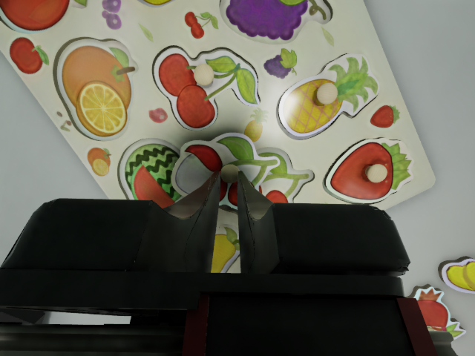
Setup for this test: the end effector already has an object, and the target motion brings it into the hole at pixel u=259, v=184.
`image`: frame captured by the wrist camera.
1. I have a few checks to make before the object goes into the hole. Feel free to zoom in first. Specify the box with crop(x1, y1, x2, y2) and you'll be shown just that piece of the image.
crop(120, 0, 400, 280)
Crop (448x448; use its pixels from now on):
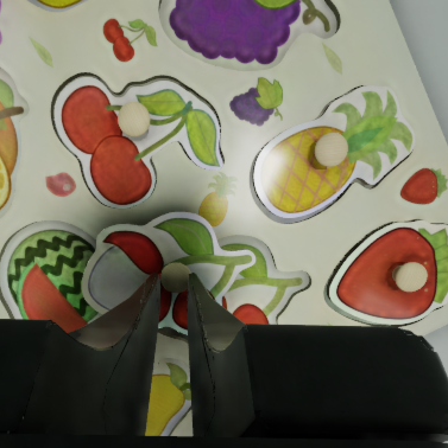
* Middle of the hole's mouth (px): (222,294)
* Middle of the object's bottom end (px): (167,272)
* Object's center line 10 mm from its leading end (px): (165,276)
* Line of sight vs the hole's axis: 15°
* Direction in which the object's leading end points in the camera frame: [0.00, -0.21, 0.98]
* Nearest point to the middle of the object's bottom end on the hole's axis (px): (223,296)
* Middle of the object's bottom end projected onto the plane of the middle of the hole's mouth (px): (167,270)
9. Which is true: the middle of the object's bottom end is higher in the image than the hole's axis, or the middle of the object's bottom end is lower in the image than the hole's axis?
Higher
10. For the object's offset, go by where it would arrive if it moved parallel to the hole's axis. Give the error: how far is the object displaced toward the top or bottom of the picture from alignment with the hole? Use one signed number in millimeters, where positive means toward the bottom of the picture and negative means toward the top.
-11 mm
